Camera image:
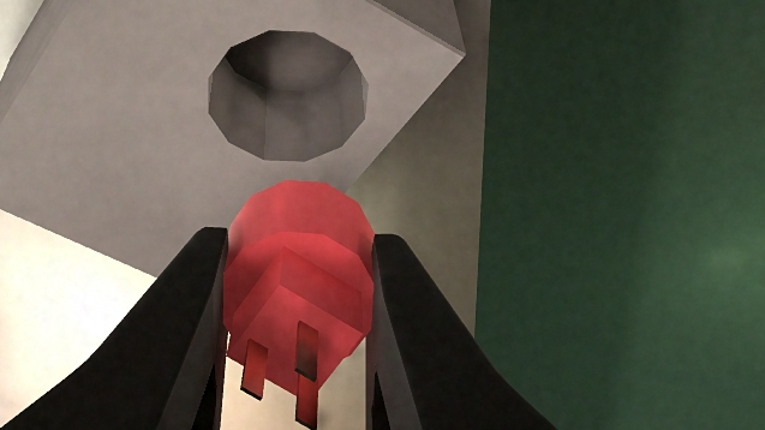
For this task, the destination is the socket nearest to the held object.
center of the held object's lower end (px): [301, 243]
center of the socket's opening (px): [287, 98]
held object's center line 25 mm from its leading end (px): [292, 365]
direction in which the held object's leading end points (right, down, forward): [0.02, -0.33, 0.95]
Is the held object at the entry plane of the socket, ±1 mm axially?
no
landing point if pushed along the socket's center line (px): [301, 125]
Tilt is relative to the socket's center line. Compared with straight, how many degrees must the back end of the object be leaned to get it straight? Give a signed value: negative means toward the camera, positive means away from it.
+15.3°
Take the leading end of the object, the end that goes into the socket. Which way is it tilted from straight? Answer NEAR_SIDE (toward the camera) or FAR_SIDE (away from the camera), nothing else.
FAR_SIDE
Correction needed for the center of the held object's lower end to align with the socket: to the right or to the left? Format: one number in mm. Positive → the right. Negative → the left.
-1.9
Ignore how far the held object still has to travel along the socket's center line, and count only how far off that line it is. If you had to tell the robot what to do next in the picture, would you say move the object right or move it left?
I'd say move it left.
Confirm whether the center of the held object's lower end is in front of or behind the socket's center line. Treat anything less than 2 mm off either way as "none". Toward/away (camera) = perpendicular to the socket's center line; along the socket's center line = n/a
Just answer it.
behind
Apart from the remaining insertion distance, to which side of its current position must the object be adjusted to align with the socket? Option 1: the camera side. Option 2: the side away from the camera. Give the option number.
1
